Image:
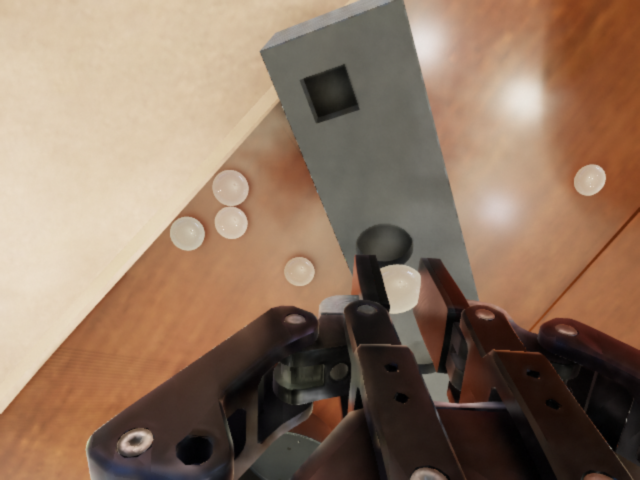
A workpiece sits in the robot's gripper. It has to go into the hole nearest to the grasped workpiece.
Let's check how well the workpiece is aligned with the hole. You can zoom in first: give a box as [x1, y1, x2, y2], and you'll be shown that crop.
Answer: [300, 170, 470, 340]
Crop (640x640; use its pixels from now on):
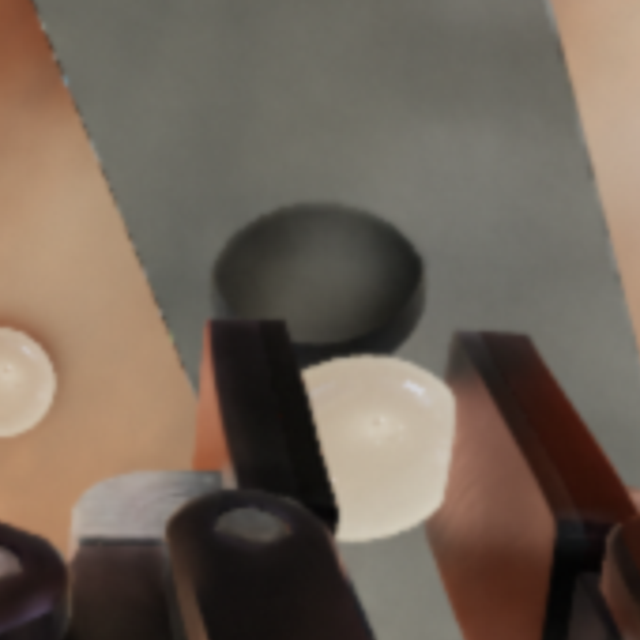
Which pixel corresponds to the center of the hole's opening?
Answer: (317, 293)
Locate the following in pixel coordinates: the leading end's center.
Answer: (352, 417)
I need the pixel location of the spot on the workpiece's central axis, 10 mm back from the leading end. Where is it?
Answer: (367, 495)
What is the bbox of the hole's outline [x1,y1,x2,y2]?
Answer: [209, 203, 426, 377]
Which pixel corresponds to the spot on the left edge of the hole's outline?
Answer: (208, 295)
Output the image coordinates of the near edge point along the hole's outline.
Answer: (314, 200)
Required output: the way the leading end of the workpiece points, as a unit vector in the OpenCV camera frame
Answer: [-0.01, -0.62, 0.79]
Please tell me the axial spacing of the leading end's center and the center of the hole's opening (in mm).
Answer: 24 mm
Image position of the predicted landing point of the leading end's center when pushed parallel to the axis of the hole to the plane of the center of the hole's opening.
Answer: (348, 274)
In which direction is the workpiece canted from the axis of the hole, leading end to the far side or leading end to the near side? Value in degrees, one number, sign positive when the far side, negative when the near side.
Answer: -5
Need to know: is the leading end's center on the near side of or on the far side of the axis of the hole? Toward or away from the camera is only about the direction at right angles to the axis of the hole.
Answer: near side
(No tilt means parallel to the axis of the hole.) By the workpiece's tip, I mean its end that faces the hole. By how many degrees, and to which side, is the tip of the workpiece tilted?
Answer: 6° to the left
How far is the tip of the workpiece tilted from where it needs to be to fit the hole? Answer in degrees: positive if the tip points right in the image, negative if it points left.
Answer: -6°
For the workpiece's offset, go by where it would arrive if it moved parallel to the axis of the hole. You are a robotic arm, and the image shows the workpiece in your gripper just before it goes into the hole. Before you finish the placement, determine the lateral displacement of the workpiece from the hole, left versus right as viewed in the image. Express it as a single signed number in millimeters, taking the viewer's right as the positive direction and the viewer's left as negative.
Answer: +3 mm
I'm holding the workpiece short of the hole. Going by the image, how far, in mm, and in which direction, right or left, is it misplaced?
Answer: 3 mm, right
